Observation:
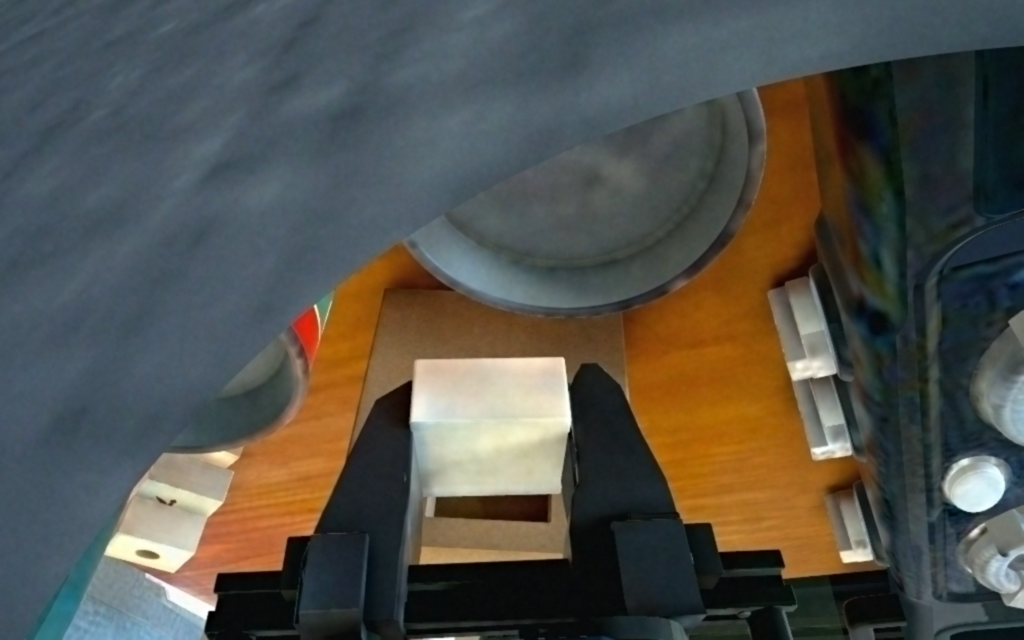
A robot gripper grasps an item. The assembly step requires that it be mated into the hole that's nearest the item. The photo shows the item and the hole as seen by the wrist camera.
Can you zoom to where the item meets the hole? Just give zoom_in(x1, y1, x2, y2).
zoom_in(350, 370, 620, 640)
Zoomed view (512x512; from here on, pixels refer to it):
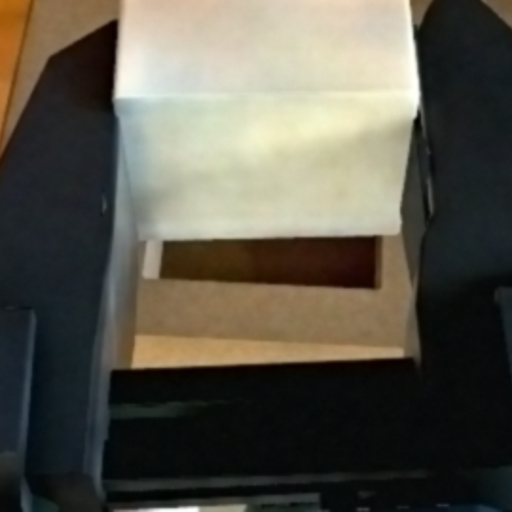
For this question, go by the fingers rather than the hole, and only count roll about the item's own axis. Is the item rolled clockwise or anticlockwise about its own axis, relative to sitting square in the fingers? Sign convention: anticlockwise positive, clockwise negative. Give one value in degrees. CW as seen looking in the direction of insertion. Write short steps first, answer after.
Across its leading end, its midline runs from (138, 183) to (394, 177)
Square in the fingers, that would run from (138, 185) to (394, 176)
So it's rolled about 1° clockwise
=> -1
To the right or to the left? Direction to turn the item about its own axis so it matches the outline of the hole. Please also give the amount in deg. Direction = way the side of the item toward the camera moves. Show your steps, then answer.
Across its leading end, its midline runs from (138, 183) to (394, 177)
Matched to the hole, that would run from (139, 174) to (395, 186)
So it's rolled about 5° to the right
=> 5° left
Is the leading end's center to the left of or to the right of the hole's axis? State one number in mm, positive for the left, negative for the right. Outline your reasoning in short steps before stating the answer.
Leading end at (267, 180), hole at (265, 227)
Gap along the axis ≈ 22.5 mm
Pushed straight in, it lands at (268, 265)
Its miss has a component of 1.8 px to the right
Scale that way ≈ 7.47 px/mm
Offset = 1.8 / 7.47 = 0.2 mm
=> -0.2
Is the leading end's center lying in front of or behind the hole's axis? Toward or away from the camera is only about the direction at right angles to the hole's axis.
in front
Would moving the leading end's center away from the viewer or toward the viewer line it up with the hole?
away
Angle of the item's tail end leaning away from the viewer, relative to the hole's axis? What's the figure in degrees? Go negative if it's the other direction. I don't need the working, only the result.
1
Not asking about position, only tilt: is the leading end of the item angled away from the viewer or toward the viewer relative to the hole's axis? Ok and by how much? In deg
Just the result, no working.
1° toward
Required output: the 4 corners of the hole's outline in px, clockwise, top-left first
(156, 168), (382, 179), (381, 289), (142, 278)
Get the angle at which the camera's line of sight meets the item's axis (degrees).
30
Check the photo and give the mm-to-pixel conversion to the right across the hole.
7.4
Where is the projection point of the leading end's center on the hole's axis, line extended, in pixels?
(264, 140)
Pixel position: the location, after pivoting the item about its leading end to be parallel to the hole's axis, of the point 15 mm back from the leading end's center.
(266, 113)
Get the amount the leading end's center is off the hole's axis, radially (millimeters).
5.6
